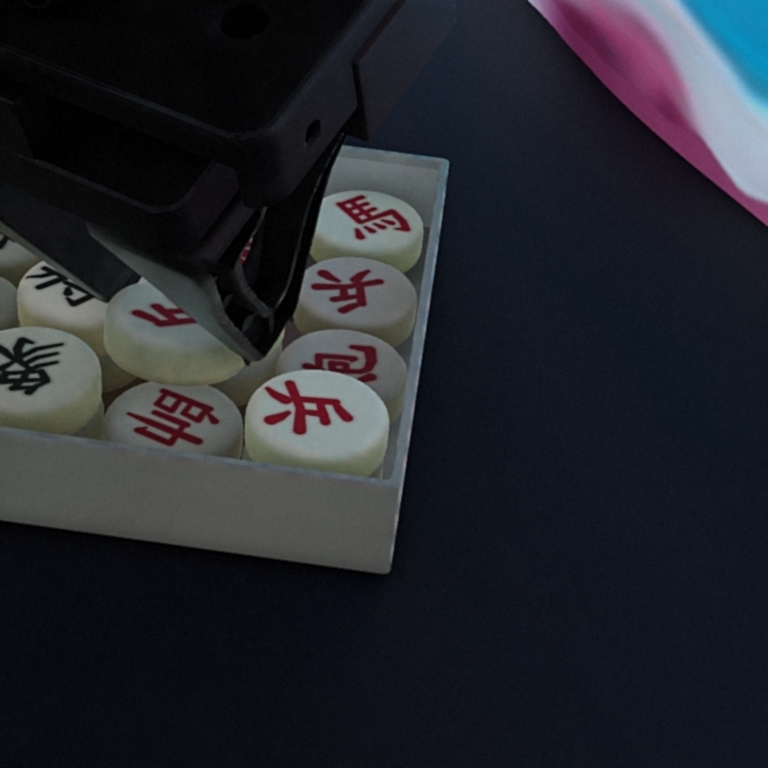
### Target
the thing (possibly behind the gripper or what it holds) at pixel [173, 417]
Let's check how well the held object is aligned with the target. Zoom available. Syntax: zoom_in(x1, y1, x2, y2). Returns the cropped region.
zoom_in(40, 270, 300, 530)
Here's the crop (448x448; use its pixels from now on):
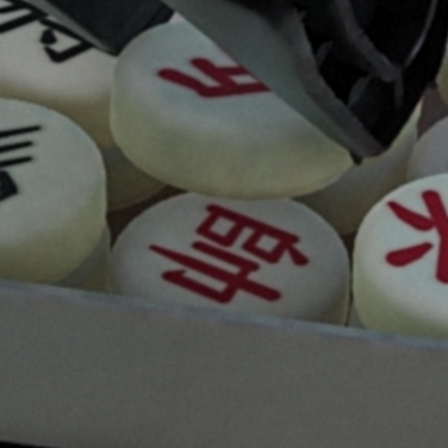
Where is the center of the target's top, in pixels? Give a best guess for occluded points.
(229, 254)
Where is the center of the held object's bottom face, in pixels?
(234, 143)
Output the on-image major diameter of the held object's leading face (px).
248 px
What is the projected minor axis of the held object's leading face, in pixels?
123 px
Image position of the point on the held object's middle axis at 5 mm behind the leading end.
(238, 102)
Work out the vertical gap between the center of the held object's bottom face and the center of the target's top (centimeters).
1.55 cm
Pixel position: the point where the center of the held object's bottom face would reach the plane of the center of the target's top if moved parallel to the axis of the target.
(232, 254)
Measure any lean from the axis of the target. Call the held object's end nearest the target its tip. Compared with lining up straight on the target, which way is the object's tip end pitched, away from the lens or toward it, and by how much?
Toward the lens, 7°
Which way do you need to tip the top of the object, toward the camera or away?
toward
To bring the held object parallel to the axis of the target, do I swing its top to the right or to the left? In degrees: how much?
Left, 5 degrees
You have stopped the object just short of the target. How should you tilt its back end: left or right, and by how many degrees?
Left, 5°
